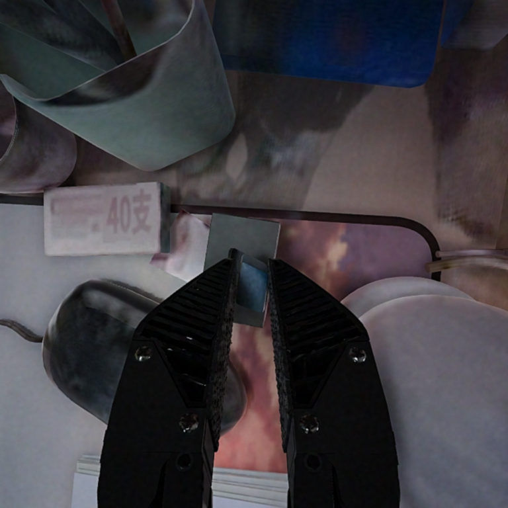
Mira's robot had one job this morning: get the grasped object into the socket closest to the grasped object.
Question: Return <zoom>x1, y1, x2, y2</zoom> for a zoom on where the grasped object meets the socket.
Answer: <zoom>200, 230, 330, 360</zoom>
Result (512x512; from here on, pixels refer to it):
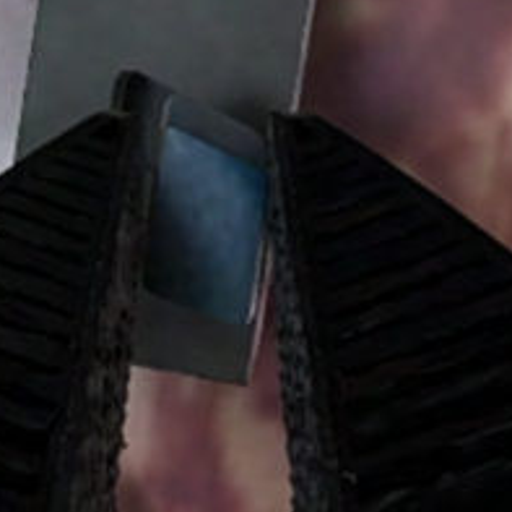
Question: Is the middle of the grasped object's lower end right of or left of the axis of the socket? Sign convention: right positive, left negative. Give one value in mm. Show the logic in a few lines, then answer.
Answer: Leading end at [209, 184], socket at [165, 177]
Gap along the axis ≈ 15.4 mm
Pushed straight in, it lands at [220, 175]
Its miss has a component of 55.9 px right
Scale that way ≈ 7.9 px/mm
Offset = 55.9 / 7.9 = 7.1 mm
Final answer: 7.1
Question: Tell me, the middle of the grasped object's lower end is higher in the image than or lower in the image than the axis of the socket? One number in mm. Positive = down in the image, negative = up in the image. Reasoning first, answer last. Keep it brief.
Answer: Leading end at [209, 184], socket at [165, 177]
Gap along the axis ≈ 15.4 mm
Pushed straight in, it lands at [220, 175]
Its miss has a component of 2.3 px up in the image
Scale that way ≈ 7.98 px/mm
Offset = 2.3 / 7.98 = 0.3 mm
Final answer: -0.3
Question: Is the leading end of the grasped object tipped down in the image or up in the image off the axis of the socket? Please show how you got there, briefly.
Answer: Leading end at [209, 184]
10 mm back along its center line: [208, 212]
If it were straight, that would be at [200, 191]
The difference has a component of 21.0 px down in the image
At about 9.48 px/mm, that's 21.0 / 9.48 = 2.2 mm
Its rear end leans asin(2.2 / 10) = 13° that way, so its leading end points up in the image
Final answer: Up
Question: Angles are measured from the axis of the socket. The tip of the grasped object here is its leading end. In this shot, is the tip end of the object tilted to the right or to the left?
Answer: It's tilted to the left.
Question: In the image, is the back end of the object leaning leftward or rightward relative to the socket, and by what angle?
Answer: Rightward, 5°
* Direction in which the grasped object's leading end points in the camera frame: [0.01, -0.23, 0.97]
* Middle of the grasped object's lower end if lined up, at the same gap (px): [147, 186]
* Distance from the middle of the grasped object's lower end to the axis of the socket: 7.1 mm
